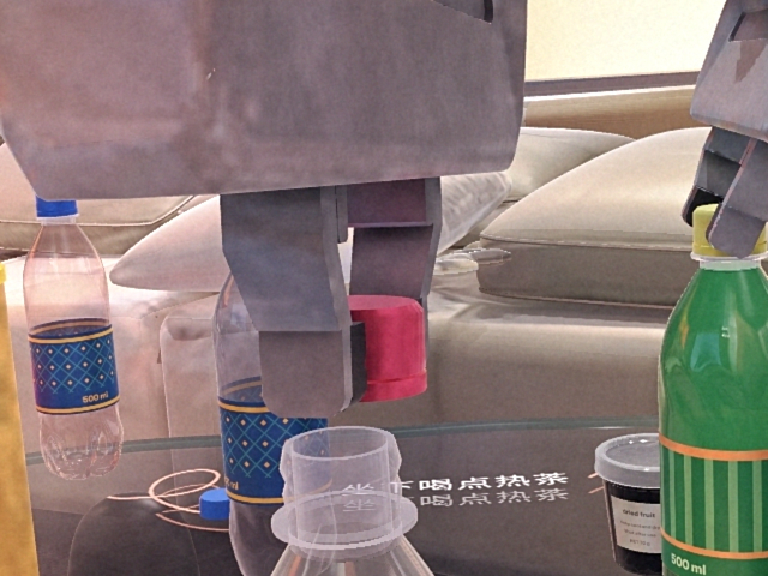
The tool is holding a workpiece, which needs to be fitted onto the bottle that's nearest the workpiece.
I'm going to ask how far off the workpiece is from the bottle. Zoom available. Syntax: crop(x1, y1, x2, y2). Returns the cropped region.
crop(220, 200, 510, 490)
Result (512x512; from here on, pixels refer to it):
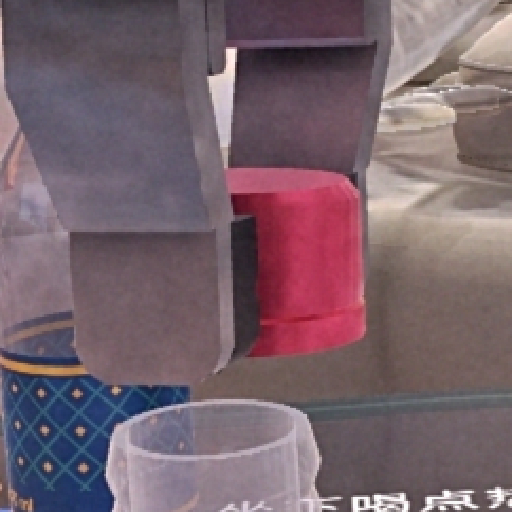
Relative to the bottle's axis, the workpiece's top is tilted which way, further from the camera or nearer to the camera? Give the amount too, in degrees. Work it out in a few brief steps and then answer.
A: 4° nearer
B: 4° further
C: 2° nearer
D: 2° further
If it were straight, the workpiece would be seen about 75° from end-on
It's seen about 79° from end-on
Its top leans 79 - 75 = 4° further from the camera, so its lower end points nearer to the camera
So: B
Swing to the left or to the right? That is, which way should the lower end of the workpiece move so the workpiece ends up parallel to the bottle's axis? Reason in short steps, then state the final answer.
Lower end at (242,332)
10 mm back along its center line: (240,254)
If it were straight, that would be at (236,255)
The difference has a component of 3.7 px to the right
At about 7.97 px/mm, that's 3.7 / 7.97 = 0.5 mm
Its top leans asin(0.5 / 10) = 3° that way, so its lower end points to the left
So: right
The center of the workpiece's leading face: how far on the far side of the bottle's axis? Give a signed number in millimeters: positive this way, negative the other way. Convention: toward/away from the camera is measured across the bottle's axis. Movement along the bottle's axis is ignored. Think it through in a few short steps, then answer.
Lower end at (242,332), bottle at (210,428)
Gap along the axis ≈ 11.8 mm
Pushed straight on, it lands at (248,423)
Its miss has a component of 2.2 px further from the camera
Scale that way ≈ 2.35 px/mm
Offset = 2.2 / 2.35 = 0.9 mm
So: 0.9
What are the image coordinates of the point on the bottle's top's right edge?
(311,420)
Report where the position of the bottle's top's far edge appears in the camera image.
(209,399)
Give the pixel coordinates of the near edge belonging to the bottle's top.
(211,460)
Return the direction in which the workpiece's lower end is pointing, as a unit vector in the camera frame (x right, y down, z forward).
[0.02, 0.99, 0.11]
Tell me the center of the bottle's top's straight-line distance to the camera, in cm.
27.6 cm
